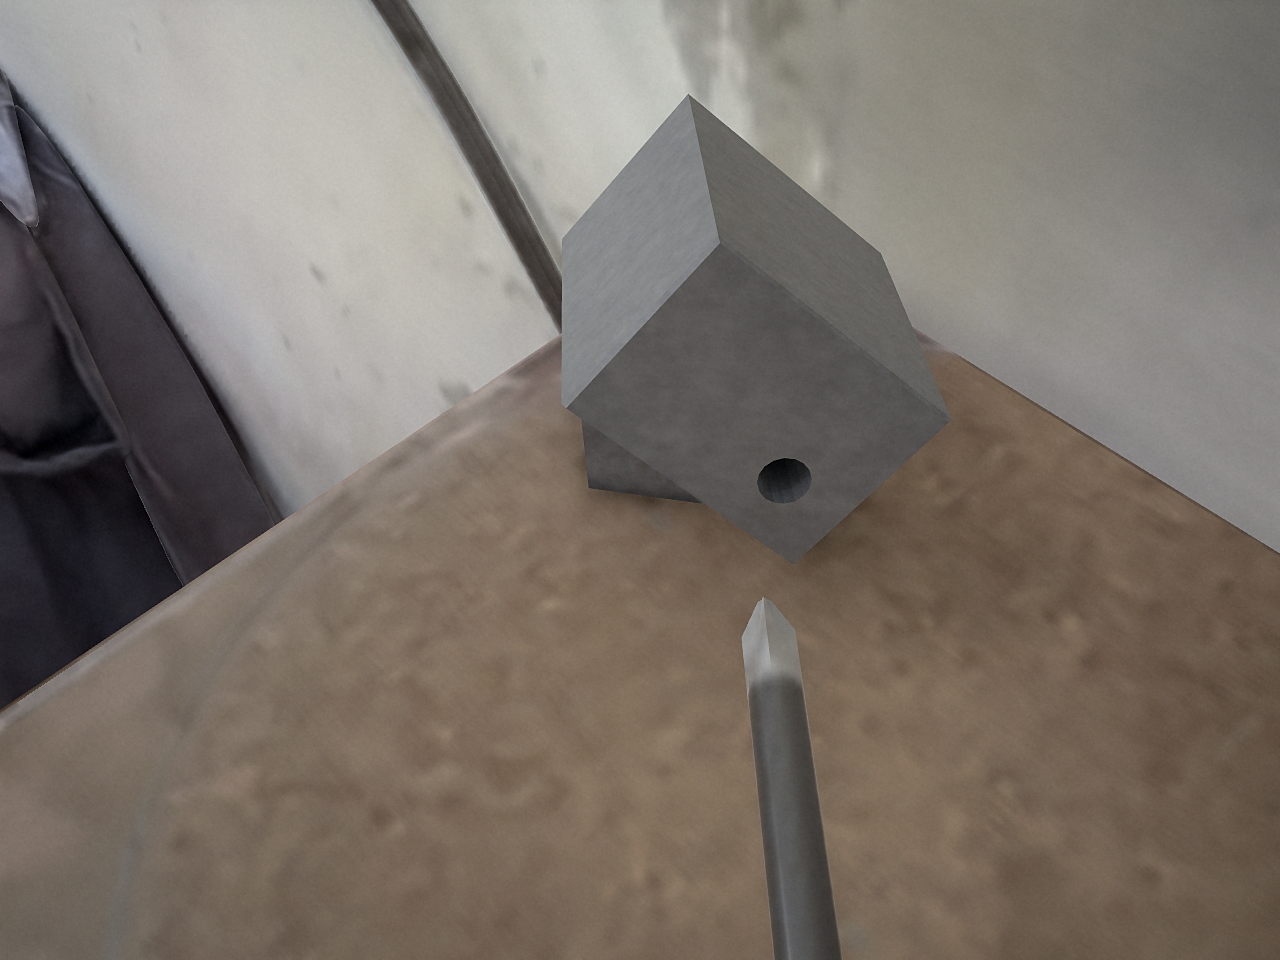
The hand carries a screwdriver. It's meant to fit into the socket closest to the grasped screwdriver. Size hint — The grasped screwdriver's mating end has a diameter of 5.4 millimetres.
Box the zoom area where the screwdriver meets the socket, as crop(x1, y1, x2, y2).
crop(490, 310, 1100, 920)
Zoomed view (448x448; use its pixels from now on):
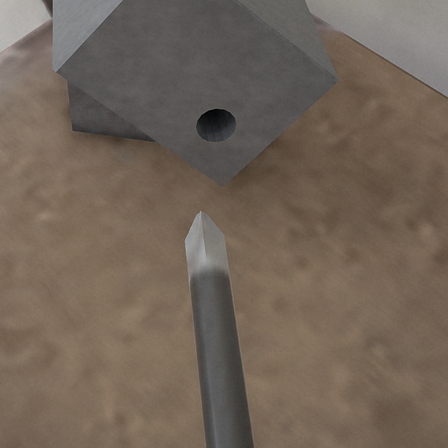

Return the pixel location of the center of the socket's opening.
x=216, y=125

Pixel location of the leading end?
x=201, y=213

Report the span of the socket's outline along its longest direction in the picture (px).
40 px

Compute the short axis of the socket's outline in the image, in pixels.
33 px

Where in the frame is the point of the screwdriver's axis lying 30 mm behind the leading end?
x=221, y=381

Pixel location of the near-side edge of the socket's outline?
x=212, y=109

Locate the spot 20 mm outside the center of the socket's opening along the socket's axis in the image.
x=233, y=201

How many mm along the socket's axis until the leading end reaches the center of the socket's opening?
27.0 mm

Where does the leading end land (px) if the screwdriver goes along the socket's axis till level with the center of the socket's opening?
x=182, y=109

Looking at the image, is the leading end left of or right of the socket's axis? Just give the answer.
left

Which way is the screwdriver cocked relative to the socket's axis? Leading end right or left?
right

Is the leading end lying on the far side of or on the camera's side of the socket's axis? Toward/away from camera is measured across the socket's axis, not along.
camera's side

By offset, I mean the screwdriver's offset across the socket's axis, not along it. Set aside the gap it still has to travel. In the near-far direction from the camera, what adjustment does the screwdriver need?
Move it farther from the camera.

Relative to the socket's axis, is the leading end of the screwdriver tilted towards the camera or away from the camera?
towards

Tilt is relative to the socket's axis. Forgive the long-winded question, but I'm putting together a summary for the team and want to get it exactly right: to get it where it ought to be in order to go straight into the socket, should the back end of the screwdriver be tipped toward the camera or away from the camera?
Toward
